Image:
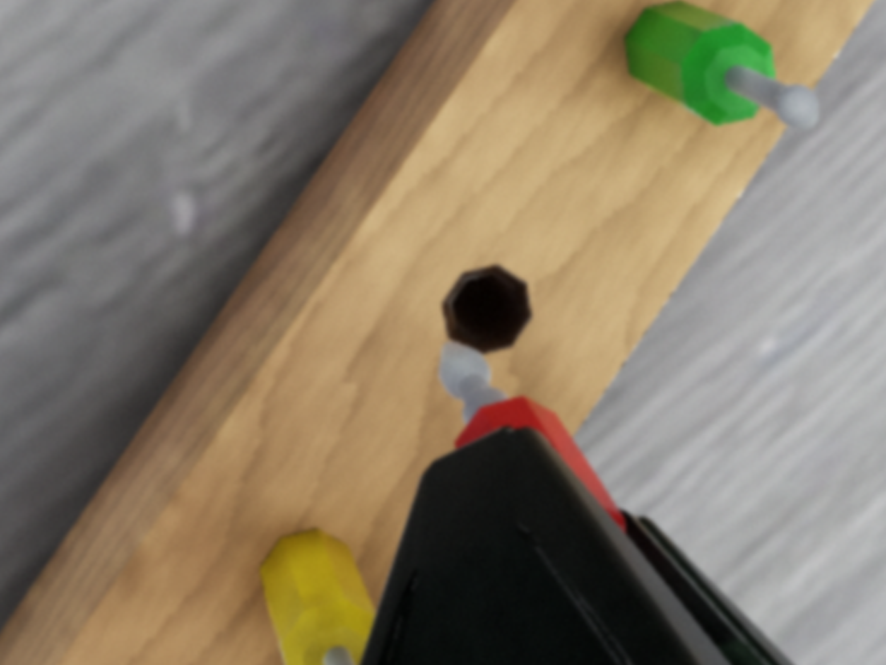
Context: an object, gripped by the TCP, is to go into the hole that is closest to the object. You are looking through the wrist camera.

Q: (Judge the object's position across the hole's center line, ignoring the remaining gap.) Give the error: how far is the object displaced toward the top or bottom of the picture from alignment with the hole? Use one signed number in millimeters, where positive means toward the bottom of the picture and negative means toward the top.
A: -1.0 mm
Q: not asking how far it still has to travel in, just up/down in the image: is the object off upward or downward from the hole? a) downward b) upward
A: b
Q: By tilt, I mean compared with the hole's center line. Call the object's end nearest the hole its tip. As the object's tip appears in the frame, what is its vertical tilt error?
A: Tip tilted up
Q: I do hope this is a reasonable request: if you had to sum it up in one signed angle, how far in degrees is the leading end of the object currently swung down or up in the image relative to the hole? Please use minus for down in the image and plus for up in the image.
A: +10°
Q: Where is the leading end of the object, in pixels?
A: [449, 348]
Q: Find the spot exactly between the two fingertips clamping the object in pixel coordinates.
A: [592, 462]
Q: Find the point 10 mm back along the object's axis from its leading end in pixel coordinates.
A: [481, 402]
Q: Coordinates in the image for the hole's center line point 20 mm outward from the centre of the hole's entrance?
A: [542, 376]
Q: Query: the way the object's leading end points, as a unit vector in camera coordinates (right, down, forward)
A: [-0.31, -0.36, 0.88]
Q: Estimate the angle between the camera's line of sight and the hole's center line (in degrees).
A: 23
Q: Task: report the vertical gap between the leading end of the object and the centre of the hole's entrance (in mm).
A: 13.0
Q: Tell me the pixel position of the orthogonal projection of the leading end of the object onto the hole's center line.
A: [521, 351]
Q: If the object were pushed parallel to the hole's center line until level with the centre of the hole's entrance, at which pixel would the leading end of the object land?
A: [419, 306]
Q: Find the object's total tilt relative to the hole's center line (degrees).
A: 11
